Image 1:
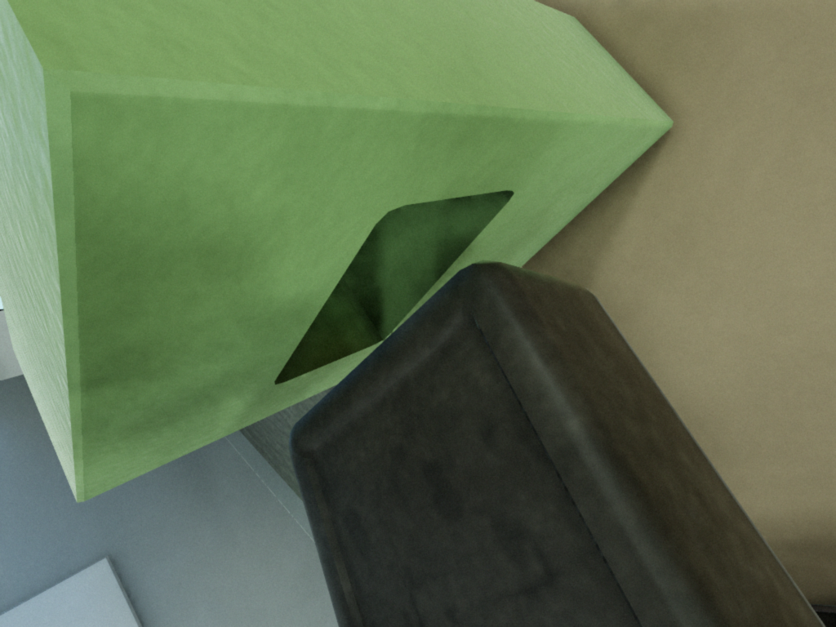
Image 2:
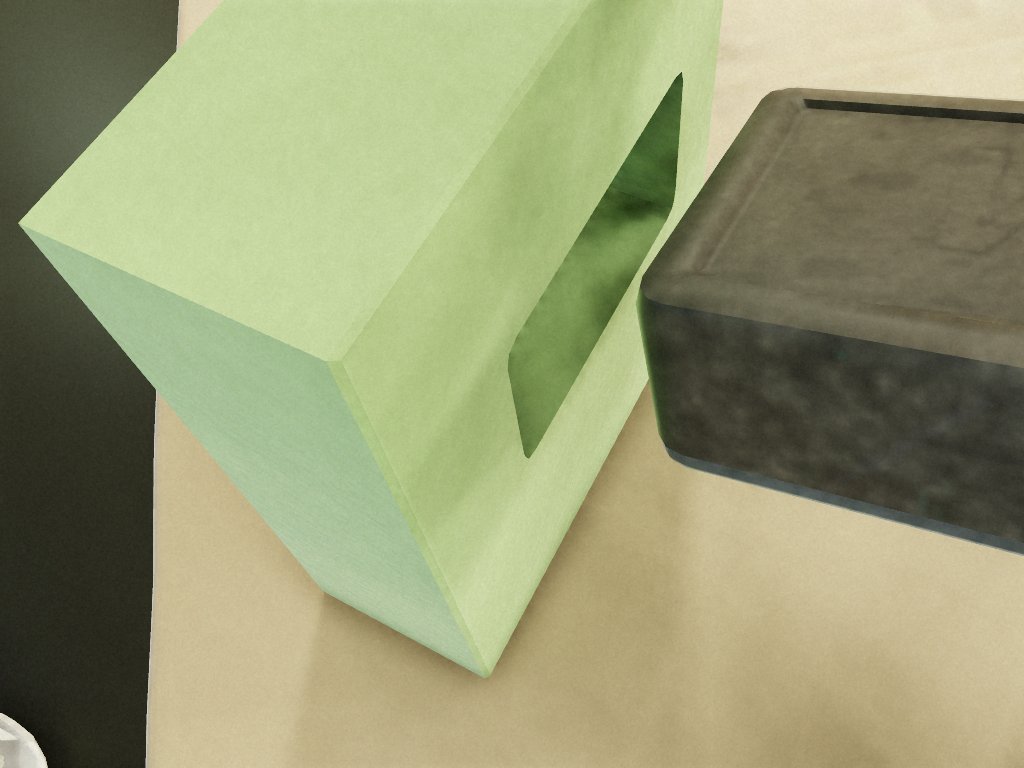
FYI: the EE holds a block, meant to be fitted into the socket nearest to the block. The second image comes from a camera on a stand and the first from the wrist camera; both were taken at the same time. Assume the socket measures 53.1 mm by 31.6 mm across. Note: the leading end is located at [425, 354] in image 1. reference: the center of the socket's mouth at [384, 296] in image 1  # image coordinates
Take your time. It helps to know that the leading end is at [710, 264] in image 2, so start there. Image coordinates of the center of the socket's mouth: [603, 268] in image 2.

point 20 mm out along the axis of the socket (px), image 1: [444, 386]
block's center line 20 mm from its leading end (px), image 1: [478, 468]
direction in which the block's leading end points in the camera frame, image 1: [-0.39, -0.82, 0.43]
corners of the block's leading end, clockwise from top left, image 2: [764, 85], [772, 246], [652, 454], [624, 289]
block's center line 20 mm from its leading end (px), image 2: [857, 286]
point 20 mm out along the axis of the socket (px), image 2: [734, 317]
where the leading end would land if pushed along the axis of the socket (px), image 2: [617, 230]
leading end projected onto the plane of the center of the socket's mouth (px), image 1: [380, 287]
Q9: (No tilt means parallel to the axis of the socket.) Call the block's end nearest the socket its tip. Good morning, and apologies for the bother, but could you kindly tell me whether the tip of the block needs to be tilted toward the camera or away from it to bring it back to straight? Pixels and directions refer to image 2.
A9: Toward
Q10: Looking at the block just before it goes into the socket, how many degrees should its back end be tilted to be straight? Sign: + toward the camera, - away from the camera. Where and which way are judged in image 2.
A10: -10°
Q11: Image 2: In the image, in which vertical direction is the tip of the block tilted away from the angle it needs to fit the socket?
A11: Down
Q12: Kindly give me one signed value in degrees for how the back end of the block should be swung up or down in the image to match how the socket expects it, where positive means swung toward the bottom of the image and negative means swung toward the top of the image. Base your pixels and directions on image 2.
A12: +10°
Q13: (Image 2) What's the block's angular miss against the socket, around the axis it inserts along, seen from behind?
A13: 12 degrees clockwise
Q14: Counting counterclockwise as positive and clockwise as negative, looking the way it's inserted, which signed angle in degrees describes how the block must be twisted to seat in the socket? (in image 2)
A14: 12°
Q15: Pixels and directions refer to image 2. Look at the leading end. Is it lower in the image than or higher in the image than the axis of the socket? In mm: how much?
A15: 6 mm higher
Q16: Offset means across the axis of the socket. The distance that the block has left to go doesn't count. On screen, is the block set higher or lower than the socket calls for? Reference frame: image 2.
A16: higher
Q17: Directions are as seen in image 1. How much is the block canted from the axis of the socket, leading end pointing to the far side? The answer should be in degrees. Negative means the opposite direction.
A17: 12
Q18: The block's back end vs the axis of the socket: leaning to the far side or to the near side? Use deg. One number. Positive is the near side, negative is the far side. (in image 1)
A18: 12
